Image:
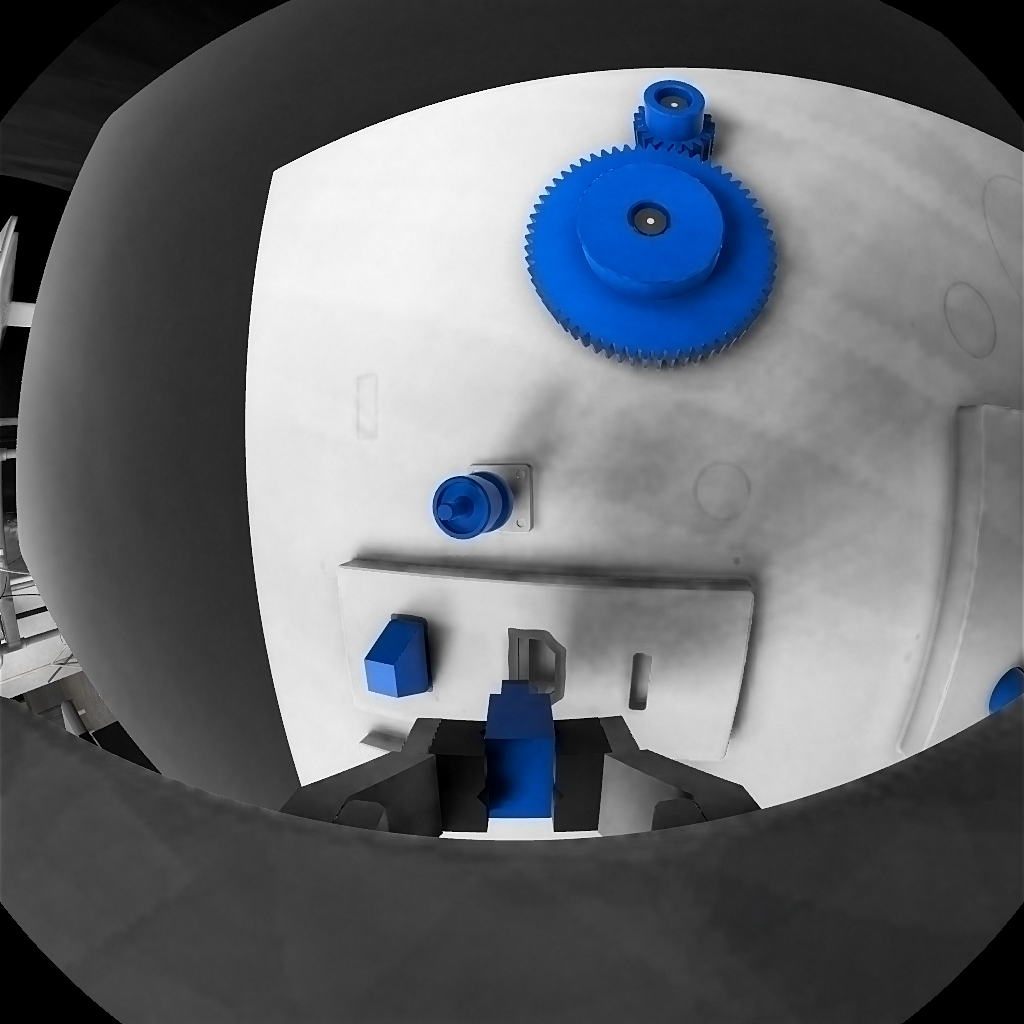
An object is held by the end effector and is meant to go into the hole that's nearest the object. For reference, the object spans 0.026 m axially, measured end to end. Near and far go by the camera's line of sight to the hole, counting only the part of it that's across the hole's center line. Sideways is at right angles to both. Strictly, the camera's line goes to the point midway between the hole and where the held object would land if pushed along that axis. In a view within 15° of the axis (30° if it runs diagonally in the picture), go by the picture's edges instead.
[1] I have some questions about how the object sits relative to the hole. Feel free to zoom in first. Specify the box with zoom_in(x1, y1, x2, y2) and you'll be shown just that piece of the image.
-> zoom_in(390, 590, 600, 800)
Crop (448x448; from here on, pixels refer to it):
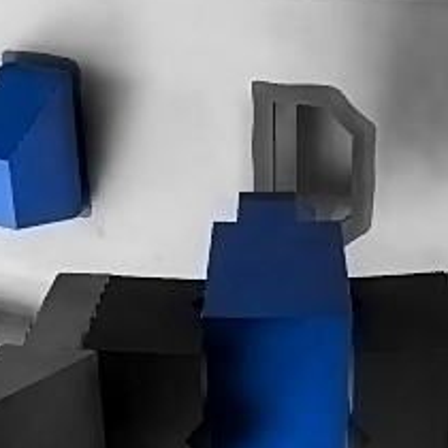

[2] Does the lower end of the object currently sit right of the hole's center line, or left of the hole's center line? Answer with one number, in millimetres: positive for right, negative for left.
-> 1

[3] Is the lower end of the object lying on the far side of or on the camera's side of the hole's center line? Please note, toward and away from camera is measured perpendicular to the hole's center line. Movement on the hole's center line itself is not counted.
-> far side

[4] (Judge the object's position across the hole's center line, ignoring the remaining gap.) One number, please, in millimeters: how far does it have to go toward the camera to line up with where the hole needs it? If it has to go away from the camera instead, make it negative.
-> +2 mm

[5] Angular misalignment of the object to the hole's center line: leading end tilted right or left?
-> left
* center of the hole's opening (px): (312, 173)
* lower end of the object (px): (277, 255)
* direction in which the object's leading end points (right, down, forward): [0.02, -0.13, 0.99]
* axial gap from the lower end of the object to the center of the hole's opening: 16 mm
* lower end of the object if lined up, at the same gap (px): (276, 236)
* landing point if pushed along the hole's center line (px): (312, 190)
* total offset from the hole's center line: 2 mm
